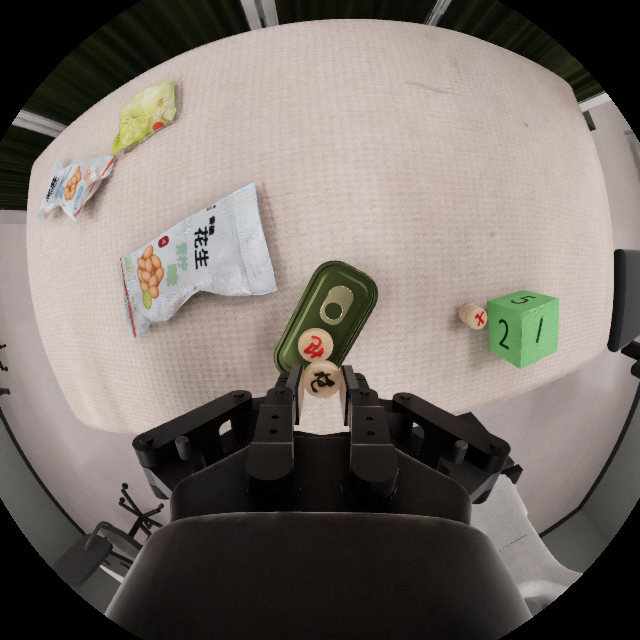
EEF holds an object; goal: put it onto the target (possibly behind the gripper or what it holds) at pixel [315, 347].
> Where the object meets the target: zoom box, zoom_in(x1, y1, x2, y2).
zoom_in(270, 320, 380, 430)
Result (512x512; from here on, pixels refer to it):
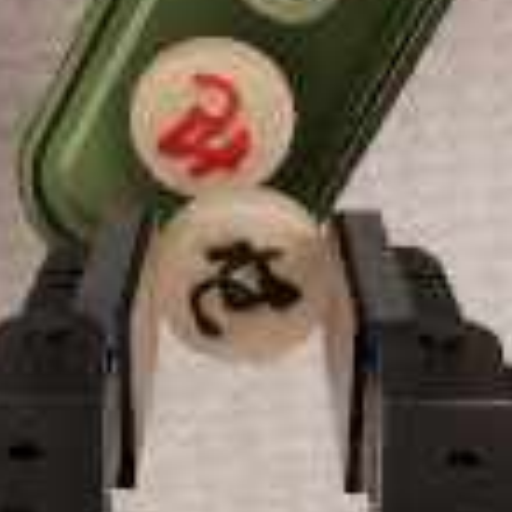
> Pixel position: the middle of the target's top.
(211,129)
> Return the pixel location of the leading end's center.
(242,260)
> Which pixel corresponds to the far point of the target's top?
(208,202)
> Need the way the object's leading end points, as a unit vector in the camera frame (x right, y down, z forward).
[0.01, -0.19, 0.98]
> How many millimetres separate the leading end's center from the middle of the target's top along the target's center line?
14.6 mm
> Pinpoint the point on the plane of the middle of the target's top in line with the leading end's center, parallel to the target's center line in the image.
(242,219)
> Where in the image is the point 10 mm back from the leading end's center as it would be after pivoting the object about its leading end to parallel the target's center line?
(242,293)
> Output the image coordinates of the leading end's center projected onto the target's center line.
(208,164)
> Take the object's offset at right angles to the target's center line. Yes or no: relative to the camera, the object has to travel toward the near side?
Yes
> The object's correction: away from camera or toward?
Toward the camera.
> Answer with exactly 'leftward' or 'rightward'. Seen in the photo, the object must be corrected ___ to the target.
leftward
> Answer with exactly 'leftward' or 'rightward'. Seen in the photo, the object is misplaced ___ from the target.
rightward
